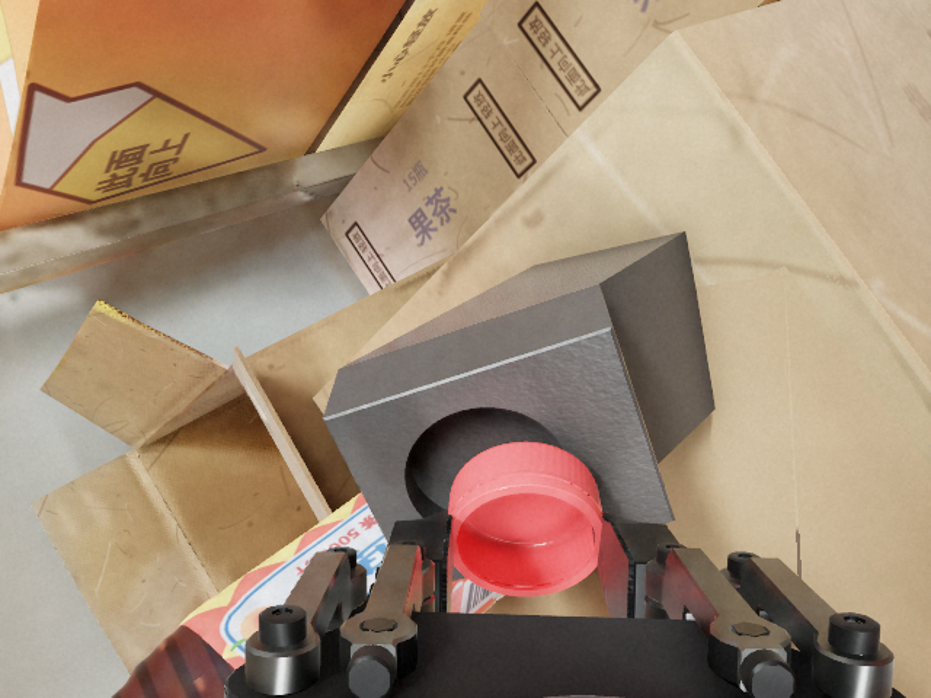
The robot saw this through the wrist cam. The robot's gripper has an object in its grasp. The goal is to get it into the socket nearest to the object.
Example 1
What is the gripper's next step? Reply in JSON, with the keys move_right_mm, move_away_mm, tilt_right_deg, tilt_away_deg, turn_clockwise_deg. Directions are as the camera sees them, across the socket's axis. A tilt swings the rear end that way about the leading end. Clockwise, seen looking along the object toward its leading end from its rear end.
{"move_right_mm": -9.6, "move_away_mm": -2.8, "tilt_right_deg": 1, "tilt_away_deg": -7, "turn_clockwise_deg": 0}
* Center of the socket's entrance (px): (487, 478)
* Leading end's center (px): (523, 494)
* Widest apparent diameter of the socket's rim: 165 px
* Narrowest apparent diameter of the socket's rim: 135 px
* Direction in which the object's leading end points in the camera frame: [0.02, -0.56, 0.83]
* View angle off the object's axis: 44°
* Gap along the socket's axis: 4 mm
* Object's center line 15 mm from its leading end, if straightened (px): (526, 530)
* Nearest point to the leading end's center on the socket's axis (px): (487, 486)
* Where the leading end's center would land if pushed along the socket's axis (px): (523, 485)
